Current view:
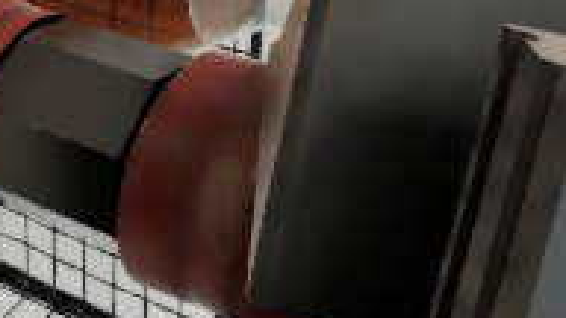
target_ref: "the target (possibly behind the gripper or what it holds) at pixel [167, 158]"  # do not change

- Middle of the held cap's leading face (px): [176, 163]
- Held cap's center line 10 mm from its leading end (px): [244, 188]
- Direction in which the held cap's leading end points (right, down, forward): [-0.86, -0.24, 0.44]
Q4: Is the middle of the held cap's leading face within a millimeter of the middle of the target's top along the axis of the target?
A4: Yes
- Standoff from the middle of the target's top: 0.4 mm
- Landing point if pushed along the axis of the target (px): [174, 162]
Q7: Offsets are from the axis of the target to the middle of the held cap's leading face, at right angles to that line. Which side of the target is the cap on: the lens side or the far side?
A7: the far side
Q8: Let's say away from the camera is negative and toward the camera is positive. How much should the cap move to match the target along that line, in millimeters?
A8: +2.4 mm
